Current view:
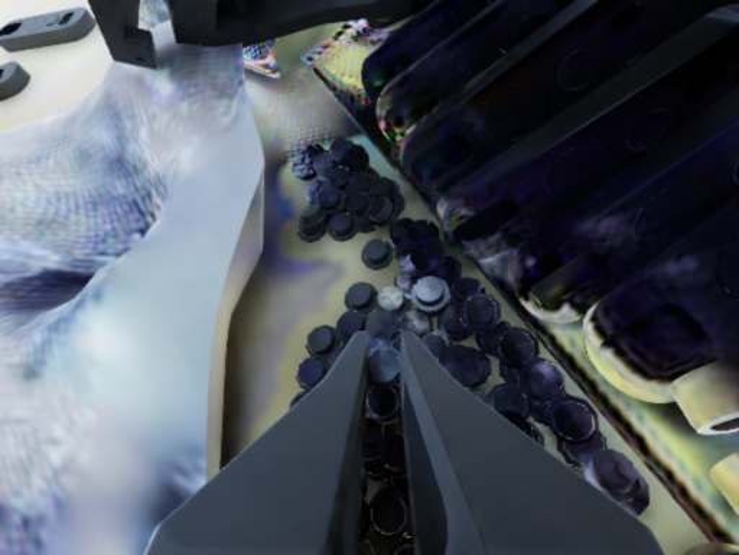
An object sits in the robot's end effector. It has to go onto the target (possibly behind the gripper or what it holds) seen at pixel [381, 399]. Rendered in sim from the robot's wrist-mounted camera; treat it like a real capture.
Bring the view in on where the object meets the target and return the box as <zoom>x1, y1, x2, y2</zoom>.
<zoom>280, 300, 430, 450</zoom>
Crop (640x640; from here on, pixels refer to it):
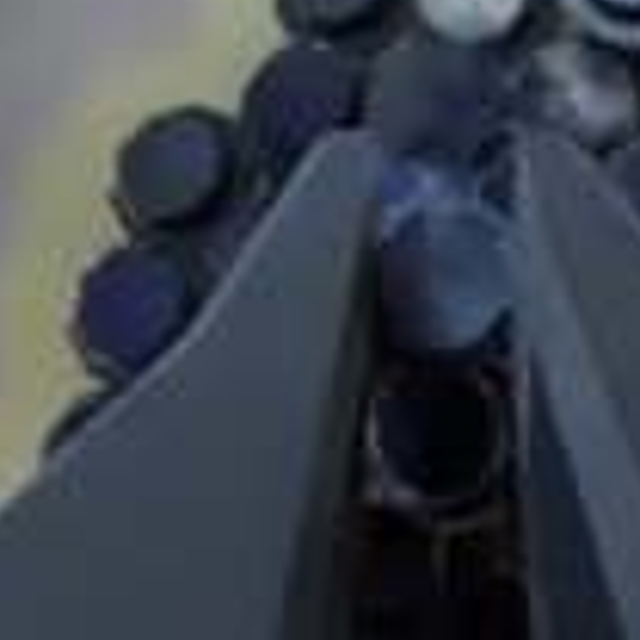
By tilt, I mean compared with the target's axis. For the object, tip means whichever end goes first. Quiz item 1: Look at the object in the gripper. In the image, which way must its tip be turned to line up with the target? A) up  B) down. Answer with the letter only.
B
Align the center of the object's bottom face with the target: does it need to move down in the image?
Yes
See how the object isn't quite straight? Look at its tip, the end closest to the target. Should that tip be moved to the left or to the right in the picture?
Right
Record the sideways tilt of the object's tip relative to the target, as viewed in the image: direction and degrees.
Left, 13°
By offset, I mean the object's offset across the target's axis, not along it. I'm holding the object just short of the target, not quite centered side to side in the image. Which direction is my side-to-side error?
Rightward.
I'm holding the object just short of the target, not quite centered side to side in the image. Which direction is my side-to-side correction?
Leftward.
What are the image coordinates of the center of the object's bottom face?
[440, 284]
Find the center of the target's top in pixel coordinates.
[432, 427]
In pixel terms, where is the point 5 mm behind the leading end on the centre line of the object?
[442, 279]
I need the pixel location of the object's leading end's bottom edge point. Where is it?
[441, 380]
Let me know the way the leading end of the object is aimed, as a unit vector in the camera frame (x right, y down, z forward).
[0.00, 0.28, 0.96]
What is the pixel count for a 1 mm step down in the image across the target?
14.2
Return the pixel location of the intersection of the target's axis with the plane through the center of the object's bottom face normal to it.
[415, 412]
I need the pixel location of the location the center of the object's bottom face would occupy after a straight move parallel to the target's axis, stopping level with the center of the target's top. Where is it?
[455, 303]
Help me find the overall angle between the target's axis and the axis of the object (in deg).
17°
